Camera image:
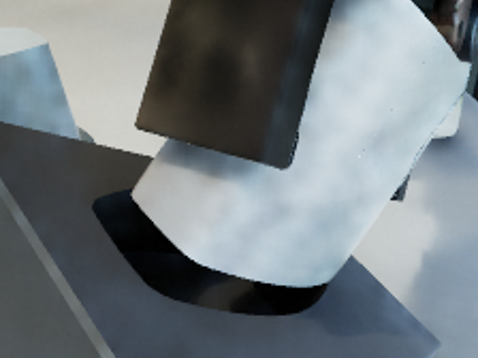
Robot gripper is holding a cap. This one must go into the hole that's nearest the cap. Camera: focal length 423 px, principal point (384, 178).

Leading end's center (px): (255, 234)
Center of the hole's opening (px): (237, 246)

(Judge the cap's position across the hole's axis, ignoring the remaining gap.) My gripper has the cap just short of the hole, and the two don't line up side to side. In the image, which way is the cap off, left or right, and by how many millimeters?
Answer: Right, 1 mm

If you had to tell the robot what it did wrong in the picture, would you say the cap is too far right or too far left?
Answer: I'd say it's too far right.

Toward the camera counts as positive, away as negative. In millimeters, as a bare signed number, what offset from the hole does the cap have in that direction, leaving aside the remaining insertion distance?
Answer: -2
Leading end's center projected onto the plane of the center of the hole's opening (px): (245, 246)

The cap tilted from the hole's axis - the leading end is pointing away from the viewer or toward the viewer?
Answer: Toward
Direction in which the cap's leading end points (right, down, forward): [-0.58, 0.81, 0.07]

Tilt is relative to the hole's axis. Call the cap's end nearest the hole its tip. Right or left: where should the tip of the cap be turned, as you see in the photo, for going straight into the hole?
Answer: left

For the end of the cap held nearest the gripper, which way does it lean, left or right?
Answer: left
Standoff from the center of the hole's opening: 3 mm
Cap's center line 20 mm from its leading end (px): (316, 145)
